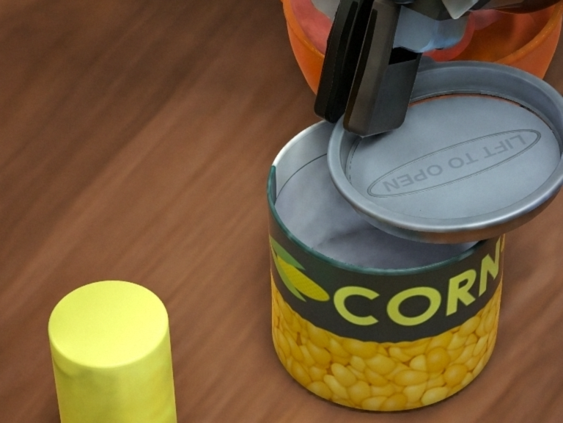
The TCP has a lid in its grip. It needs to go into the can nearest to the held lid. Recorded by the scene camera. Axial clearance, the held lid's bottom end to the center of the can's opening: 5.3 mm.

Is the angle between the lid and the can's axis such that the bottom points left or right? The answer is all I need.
right

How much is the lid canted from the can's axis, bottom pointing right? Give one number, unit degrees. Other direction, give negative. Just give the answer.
+7

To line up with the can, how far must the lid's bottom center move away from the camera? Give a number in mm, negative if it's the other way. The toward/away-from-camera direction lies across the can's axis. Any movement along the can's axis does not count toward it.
-2.5

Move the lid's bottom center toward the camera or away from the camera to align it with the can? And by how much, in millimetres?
2.5 mm toward

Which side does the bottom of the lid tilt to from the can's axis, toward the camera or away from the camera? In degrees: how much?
1° toward

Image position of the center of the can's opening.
(387, 186)

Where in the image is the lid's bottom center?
(454, 167)

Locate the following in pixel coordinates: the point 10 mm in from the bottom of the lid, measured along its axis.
(451, 139)

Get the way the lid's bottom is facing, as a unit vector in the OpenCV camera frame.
[0.14, 0.74, 0.66]

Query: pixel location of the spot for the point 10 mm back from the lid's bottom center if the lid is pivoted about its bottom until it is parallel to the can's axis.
(455, 139)

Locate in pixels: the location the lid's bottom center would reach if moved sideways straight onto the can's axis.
(387, 172)

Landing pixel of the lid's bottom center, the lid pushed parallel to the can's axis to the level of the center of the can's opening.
(453, 182)
